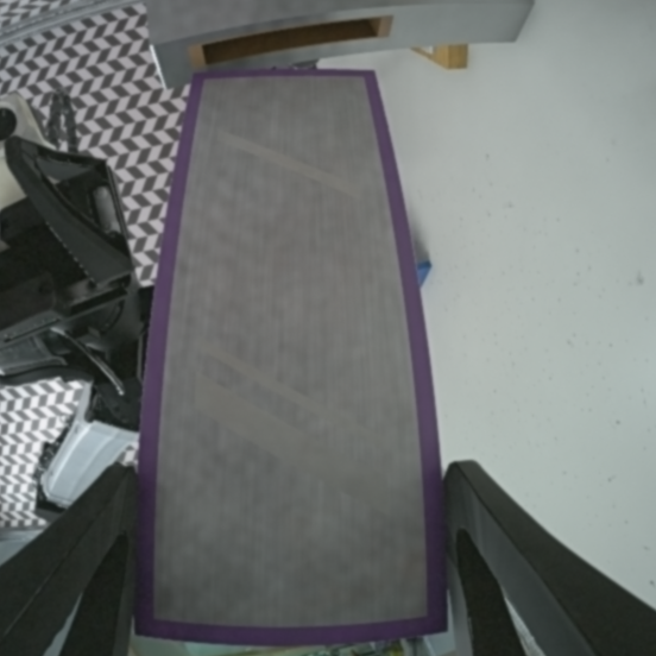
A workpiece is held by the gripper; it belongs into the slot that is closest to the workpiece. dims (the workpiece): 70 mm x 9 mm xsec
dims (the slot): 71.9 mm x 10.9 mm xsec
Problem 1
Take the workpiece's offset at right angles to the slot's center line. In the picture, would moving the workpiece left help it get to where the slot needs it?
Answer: No

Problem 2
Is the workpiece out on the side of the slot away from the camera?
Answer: Yes

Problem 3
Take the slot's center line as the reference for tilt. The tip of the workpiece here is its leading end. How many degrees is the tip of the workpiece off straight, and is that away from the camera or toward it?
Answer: 13°, away from the camera

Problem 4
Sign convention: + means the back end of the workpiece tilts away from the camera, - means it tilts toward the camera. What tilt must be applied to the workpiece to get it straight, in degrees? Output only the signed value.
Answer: +13

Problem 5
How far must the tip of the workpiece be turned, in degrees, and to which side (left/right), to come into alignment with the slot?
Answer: 10 degrees, left

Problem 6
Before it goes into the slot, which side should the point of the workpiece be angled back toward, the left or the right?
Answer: It should be angled back toward the left.
